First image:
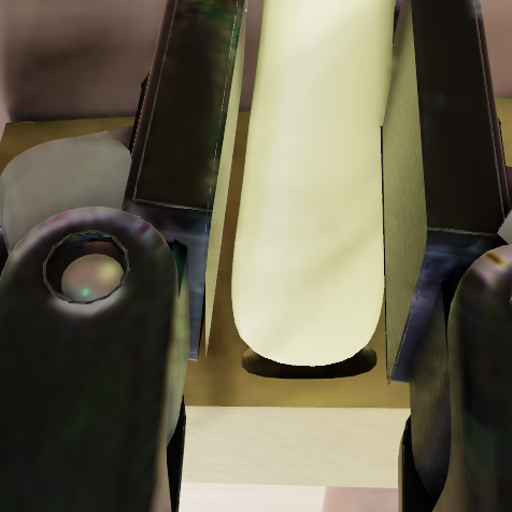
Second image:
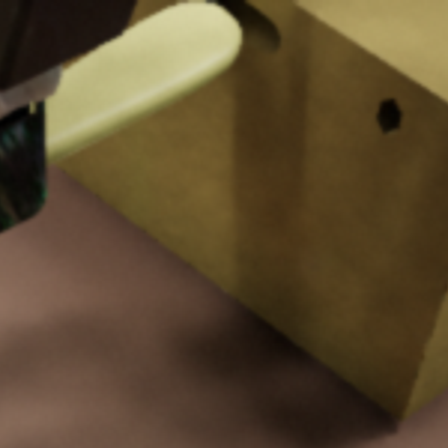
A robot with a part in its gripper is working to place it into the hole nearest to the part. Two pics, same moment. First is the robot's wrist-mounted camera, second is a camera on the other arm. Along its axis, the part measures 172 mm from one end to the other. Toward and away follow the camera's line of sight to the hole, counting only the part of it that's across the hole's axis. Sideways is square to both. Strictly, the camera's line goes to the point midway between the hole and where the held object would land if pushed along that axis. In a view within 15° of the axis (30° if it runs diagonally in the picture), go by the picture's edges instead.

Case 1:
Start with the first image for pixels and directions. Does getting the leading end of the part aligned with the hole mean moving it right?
Yes
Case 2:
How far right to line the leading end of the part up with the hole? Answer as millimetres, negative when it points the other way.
+1.1
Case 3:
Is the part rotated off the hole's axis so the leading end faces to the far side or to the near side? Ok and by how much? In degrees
3° to the near side
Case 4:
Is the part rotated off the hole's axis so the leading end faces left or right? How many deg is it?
10° left
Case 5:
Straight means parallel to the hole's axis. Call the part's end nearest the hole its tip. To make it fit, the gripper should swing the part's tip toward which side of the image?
Right
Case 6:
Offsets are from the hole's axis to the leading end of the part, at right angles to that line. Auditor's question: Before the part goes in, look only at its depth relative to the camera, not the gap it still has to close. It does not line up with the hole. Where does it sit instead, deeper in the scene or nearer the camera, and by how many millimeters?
Nearer the camera, 1.6 mm
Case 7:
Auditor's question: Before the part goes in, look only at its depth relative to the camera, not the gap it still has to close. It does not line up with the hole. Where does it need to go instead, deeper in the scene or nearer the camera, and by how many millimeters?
Deeper in the scene, 1.6 mm
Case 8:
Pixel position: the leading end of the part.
[301, 359]
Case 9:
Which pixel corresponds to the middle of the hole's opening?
[308, 359]
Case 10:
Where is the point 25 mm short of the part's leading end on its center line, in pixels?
[309, 274]
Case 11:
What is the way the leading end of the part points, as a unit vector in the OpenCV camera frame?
[0.00, 0.72, 0.70]
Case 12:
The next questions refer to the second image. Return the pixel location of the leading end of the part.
[231, 19]
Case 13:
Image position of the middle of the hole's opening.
[242, 19]
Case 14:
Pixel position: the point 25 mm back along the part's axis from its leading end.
[140, 71]
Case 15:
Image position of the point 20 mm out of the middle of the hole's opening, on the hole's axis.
[179, 57]
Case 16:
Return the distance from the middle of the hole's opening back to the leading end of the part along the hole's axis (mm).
4.5
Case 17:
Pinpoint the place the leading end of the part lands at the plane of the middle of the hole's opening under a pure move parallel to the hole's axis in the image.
[245, 11]
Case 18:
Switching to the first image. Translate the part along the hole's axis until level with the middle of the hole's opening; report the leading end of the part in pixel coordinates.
[304, 369]
